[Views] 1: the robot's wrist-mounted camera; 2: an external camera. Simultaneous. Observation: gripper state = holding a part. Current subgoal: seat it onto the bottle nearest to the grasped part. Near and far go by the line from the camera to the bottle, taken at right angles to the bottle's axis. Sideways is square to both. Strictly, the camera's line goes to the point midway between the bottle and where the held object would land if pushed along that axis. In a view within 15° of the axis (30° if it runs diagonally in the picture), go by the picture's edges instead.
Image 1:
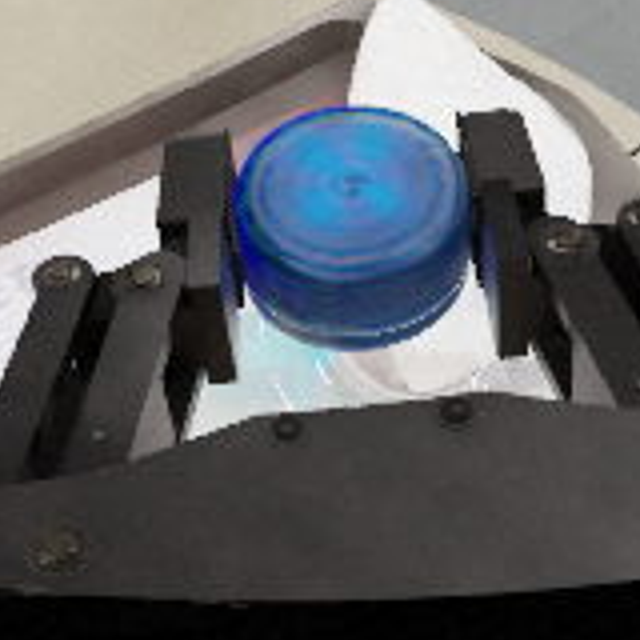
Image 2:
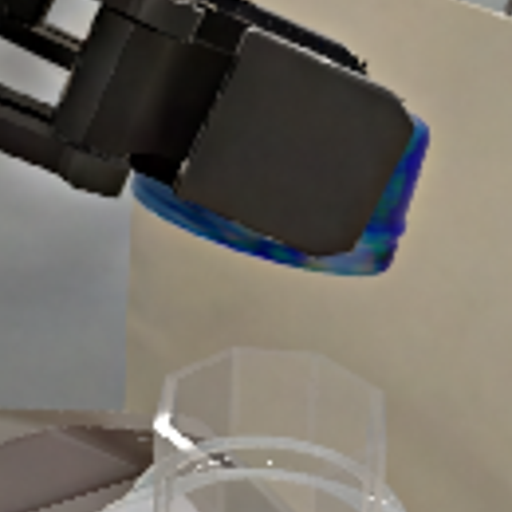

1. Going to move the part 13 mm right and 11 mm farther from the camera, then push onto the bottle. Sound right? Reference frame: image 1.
No. Tilt the part's rear end 20° right and 5° closer to the camera, pivoting on its leading end. Then make that move, and guide it straight on.
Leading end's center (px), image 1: (355, 260)
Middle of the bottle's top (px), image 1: (445, 284)
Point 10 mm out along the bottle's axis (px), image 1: (463, 260)
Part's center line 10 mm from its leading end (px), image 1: (352, 217)
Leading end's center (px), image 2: (259, 226)
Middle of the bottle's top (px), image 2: (271, 409)
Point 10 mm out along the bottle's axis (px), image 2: (275, 330)
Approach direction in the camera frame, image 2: [0.00, 0.91, 0.42]
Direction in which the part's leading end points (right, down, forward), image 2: [-0.27, 0.94, 0.20]
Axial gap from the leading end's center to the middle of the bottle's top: 14 mm
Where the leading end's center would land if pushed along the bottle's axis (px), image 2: (254, 328)
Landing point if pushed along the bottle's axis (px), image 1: (336, 294)
